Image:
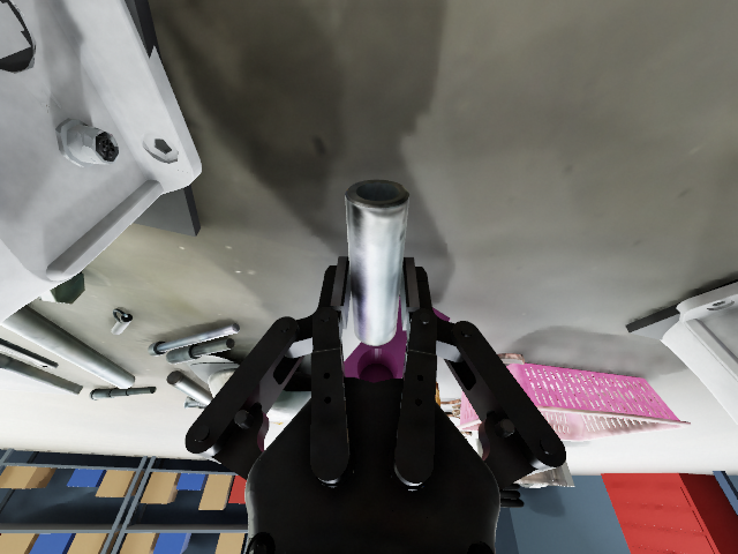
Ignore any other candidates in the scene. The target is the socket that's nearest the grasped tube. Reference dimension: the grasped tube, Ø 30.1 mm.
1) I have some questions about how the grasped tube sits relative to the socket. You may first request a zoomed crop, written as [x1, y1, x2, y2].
[270, 200, 510, 440]
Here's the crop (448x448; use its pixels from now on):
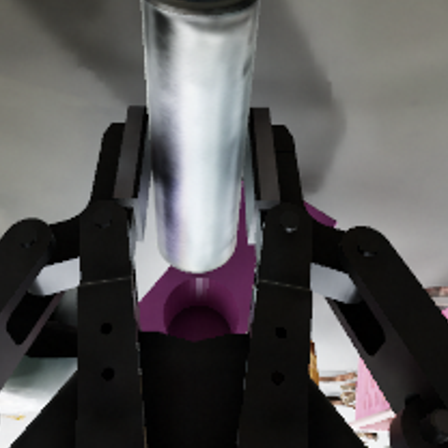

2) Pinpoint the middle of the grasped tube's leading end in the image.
(195, 240)

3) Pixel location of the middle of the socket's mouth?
(201, 314)

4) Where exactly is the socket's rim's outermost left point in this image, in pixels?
(163, 311)

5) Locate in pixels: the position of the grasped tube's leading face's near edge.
(193, 274)

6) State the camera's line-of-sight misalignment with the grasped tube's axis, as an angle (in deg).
38

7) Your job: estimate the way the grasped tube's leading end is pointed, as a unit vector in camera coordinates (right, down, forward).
[0.00, 0.75, 0.66]

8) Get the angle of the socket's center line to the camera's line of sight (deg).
18

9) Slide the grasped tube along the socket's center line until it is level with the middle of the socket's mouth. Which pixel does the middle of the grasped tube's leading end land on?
(194, 283)

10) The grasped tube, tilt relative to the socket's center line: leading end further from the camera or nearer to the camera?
Nearer

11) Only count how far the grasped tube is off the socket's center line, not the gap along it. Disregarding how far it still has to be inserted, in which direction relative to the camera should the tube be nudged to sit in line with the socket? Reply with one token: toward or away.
toward

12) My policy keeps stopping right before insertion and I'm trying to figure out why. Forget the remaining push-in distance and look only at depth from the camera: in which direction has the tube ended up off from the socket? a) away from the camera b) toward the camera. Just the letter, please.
a
